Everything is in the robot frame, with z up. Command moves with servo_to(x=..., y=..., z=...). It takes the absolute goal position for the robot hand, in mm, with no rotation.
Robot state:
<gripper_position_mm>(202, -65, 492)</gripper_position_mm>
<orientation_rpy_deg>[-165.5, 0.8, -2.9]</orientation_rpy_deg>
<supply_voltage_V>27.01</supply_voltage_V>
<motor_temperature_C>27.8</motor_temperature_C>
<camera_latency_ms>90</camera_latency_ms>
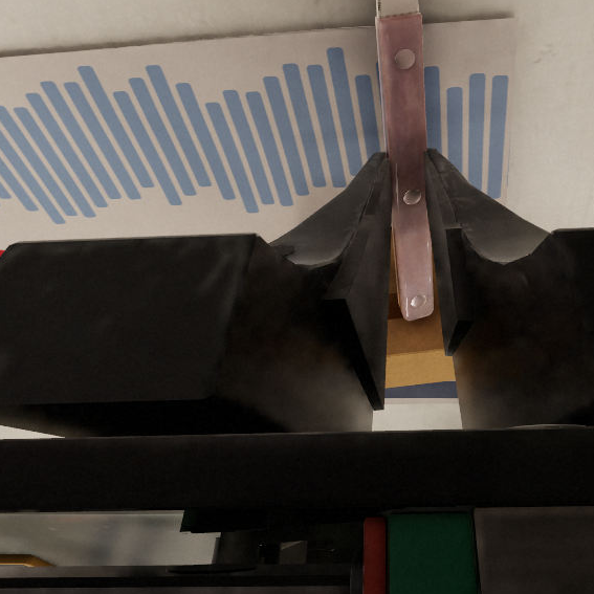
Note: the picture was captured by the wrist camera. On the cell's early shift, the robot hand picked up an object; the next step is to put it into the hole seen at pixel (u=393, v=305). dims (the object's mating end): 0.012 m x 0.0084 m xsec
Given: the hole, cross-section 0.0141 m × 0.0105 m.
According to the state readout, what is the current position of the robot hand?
(202, -65, 492)
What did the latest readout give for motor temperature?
27.8 C
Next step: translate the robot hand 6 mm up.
servo_to(x=202, y=-65, z=498)
